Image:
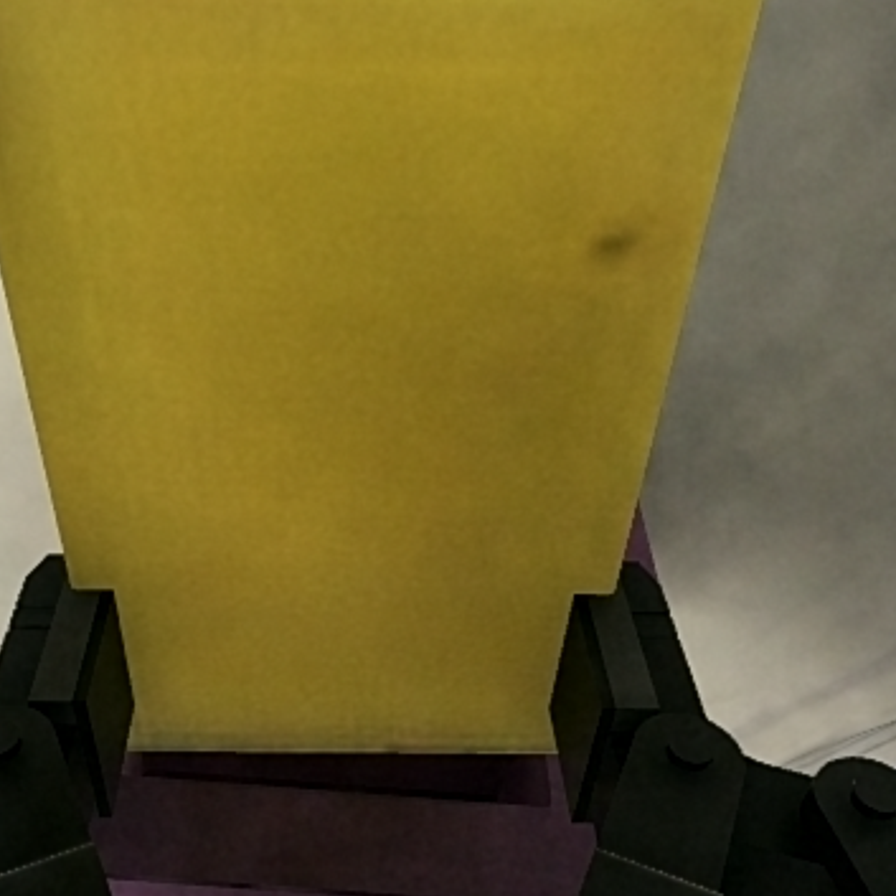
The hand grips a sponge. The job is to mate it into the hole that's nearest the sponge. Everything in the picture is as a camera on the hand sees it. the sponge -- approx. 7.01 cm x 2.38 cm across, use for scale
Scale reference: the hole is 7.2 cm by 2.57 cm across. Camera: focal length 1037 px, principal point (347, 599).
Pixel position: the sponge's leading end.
(342, 695)
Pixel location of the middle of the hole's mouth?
(335, 726)
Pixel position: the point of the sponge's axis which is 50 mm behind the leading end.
(344, 426)
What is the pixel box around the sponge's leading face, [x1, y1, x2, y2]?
[106, 641, 576, 756]
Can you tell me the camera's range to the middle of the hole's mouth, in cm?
17.7 cm
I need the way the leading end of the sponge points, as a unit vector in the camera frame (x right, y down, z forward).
[-0.01, 0.74, 0.68]
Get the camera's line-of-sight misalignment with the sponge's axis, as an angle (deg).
42°
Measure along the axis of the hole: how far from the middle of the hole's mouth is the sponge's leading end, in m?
0.013 m
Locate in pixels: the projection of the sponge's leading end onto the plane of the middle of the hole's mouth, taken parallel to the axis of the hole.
(334, 745)
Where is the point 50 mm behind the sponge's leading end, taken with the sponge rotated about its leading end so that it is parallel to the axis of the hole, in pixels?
(379, 445)
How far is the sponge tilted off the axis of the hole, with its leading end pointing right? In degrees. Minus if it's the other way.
5
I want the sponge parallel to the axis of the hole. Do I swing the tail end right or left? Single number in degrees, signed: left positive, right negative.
-5
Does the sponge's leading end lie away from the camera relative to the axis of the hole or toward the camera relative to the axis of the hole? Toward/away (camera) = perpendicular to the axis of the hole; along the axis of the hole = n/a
toward
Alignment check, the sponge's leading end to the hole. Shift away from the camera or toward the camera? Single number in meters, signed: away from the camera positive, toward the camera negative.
0.004
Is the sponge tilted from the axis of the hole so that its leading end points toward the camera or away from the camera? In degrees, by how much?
toward, 4°
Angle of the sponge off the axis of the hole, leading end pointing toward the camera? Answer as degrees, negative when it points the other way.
4
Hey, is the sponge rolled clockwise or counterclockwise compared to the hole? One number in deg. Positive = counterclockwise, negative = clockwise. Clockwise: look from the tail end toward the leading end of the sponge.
2
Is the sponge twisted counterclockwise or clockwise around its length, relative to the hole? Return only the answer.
counterclockwise
